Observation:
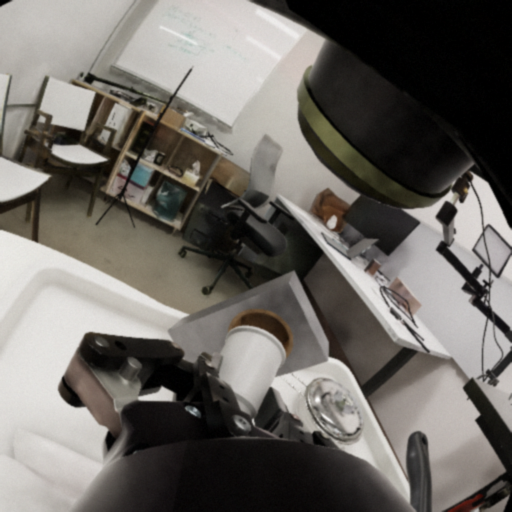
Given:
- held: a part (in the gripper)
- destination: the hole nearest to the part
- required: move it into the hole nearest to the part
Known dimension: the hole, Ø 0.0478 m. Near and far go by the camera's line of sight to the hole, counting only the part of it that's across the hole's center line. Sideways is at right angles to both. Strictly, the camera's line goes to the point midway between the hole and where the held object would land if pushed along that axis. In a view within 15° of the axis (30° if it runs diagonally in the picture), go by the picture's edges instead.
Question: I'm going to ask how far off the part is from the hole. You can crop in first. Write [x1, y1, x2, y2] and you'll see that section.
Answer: [200, 270, 350, 420]
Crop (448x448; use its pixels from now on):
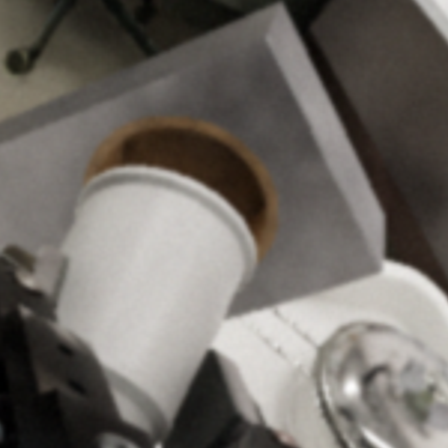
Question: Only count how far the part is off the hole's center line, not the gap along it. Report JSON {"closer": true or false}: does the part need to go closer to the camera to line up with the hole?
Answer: {"closer": false}
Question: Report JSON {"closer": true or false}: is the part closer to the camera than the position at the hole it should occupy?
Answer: {"closer": true}
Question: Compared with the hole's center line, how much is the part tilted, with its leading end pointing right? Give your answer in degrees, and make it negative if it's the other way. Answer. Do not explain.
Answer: 0
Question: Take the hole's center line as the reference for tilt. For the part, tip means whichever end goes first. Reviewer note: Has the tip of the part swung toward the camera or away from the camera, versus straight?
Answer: The tip has swung 16° toward the camera.
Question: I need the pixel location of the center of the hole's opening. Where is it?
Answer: [178, 206]
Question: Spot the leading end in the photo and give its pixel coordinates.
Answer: [165, 236]
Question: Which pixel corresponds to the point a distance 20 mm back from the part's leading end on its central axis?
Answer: [135, 295]
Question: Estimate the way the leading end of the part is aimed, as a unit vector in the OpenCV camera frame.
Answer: [0.34, -0.44, 0.83]
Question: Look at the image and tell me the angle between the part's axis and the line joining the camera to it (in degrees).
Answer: 51
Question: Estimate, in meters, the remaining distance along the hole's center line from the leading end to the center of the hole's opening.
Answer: 0.0191 m
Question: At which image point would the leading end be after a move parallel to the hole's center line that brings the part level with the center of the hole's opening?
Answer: [183, 199]
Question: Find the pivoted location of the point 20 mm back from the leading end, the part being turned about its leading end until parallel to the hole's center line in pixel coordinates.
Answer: [143, 281]
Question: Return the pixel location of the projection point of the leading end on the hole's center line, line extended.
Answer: [160, 244]
